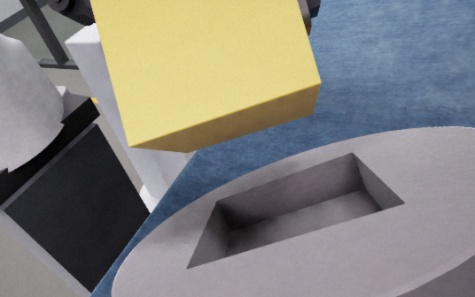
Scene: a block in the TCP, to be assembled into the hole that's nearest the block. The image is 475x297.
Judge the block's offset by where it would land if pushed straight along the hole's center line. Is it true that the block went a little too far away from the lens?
Yes
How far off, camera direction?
14.9 mm too far from the camera.
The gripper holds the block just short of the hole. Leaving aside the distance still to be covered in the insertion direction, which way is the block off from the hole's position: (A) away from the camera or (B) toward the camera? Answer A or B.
A
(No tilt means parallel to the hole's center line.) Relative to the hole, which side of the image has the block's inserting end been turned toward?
Left
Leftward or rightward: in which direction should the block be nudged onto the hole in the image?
Rightward
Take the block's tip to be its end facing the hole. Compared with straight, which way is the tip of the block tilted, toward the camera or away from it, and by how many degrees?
Toward the camera, 14°
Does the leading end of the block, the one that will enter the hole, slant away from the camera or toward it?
toward
